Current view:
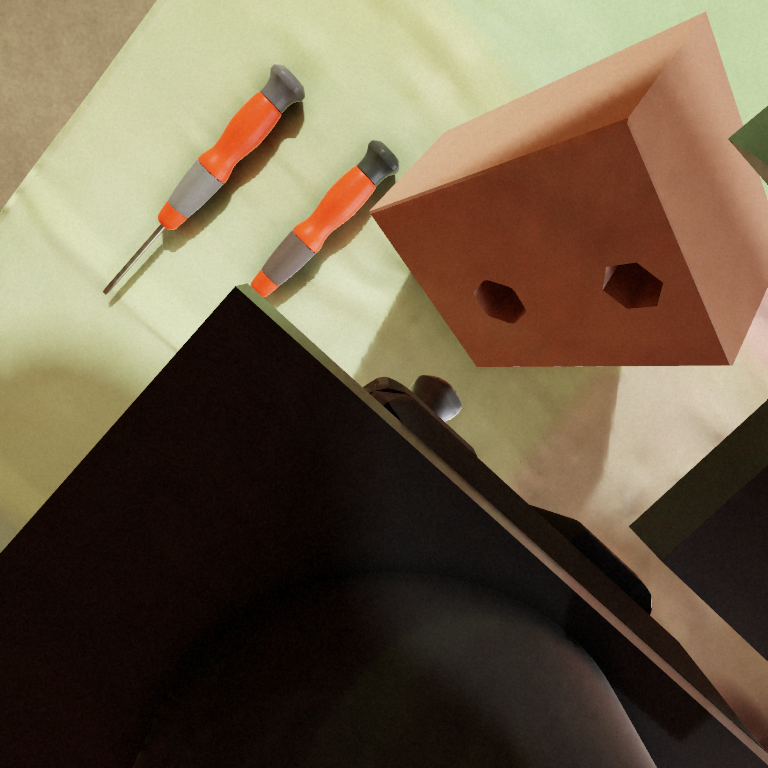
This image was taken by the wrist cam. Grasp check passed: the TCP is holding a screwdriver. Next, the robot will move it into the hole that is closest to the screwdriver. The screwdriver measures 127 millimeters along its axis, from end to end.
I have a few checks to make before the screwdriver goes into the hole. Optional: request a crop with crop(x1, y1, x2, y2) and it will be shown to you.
crop(390, 240, 570, 420)
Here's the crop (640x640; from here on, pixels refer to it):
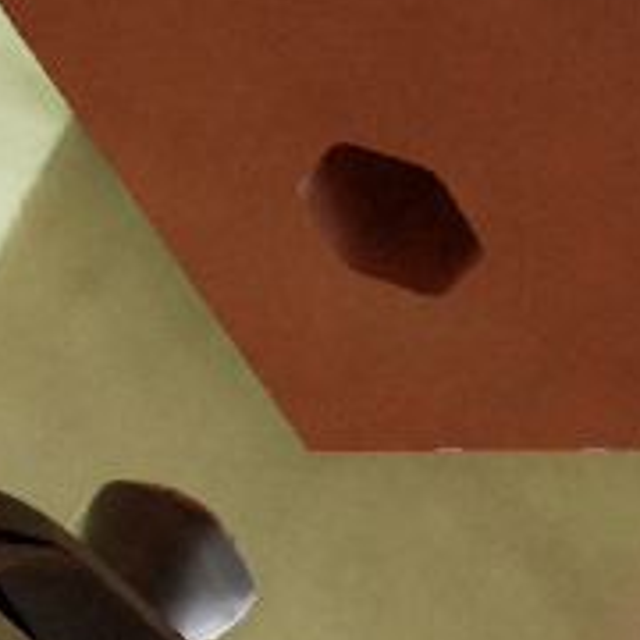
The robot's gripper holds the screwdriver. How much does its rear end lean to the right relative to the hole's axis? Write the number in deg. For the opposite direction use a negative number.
0
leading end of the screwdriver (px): (183, 528)
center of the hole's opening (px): (388, 221)
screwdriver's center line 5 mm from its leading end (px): (153, 571)
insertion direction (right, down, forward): [0.56, -0.72, 0.41]
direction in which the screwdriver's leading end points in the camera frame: [0.55, -0.72, 0.42]
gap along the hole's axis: 39.4 mm
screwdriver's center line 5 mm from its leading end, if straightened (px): (152, 571)
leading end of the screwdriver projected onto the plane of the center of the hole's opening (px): (404, 221)
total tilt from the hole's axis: 1°
